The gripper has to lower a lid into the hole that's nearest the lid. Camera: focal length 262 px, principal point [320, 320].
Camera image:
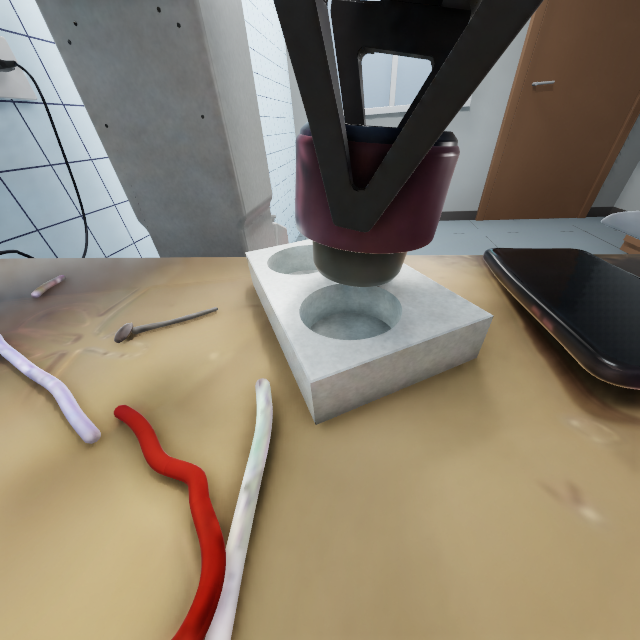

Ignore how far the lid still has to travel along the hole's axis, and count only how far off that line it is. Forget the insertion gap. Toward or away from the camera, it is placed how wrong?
Too far away from the camera
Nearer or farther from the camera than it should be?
farther
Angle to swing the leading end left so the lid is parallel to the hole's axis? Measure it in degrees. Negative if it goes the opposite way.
-7
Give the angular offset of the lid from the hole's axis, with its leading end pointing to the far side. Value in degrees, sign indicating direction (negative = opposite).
+1
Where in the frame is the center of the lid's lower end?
[355, 267]
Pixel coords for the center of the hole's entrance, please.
[349, 307]
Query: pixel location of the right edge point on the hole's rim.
[402, 307]
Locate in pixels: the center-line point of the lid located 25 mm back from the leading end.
[362, 223]
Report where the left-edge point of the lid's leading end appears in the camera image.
[315, 263]
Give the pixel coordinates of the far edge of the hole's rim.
[350, 282]
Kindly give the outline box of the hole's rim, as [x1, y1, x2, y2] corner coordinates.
[299, 282, 402, 340]
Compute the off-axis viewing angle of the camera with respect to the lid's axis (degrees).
64
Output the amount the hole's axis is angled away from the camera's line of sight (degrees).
56
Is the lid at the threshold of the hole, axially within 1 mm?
no
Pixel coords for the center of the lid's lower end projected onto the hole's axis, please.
[349, 284]
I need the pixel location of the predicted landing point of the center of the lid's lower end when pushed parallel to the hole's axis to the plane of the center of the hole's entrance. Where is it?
[355, 289]
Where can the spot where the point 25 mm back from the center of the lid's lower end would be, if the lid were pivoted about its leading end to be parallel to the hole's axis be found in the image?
[356, 223]
